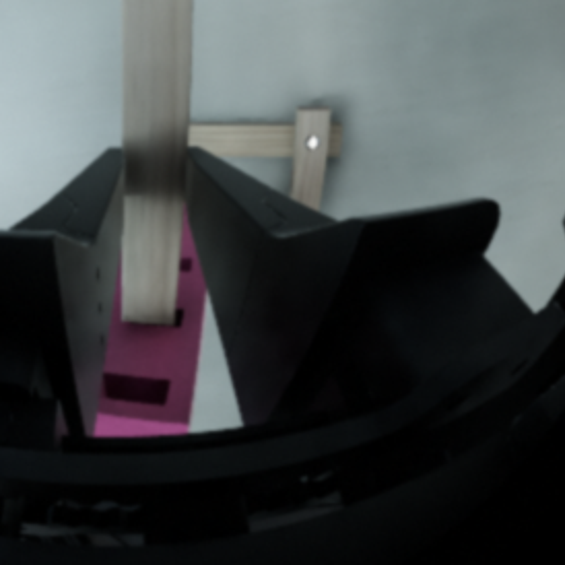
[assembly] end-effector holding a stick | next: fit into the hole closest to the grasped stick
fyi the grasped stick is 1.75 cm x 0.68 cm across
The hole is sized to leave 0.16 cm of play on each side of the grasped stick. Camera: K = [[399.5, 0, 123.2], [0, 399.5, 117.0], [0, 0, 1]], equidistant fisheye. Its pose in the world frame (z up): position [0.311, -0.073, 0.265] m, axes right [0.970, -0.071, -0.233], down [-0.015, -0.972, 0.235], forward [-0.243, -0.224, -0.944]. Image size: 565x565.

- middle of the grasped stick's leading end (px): (148, 317)
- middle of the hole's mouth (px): (153, 316)
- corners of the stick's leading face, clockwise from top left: (124, 309), (174, 312), (174, 325), (122, 323)
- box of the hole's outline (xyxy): [121, 304, 184, 327]
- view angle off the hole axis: 48 degrees
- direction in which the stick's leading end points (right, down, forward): [0.00, 0.96, 0.29]
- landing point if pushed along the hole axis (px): (148, 320)
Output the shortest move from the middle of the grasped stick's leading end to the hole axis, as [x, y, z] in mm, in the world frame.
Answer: [1.2, 0.0, -2.4]
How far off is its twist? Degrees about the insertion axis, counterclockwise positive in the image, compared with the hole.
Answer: +8
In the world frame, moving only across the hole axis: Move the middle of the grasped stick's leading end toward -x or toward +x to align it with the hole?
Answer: +x
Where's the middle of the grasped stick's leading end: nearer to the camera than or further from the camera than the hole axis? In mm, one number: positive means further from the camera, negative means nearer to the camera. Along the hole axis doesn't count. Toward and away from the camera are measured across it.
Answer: -2.1
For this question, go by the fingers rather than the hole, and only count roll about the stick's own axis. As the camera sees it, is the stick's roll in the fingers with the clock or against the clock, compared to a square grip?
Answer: with the clock
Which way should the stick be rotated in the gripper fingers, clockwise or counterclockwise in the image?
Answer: Counterclockwise
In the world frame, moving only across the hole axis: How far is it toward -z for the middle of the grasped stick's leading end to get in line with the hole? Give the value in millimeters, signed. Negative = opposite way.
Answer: 2.4
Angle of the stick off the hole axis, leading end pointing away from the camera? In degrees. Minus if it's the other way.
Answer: 4
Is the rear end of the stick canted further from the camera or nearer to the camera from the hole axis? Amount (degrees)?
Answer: nearer, 4 degrees
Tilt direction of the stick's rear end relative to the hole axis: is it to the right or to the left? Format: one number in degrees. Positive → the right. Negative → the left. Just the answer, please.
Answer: 4
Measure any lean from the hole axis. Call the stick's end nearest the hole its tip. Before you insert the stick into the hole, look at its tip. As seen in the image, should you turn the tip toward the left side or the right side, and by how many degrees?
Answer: The right side, 4 degrees
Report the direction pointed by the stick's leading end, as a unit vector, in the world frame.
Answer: [-0.08, -1.00, -0.05]
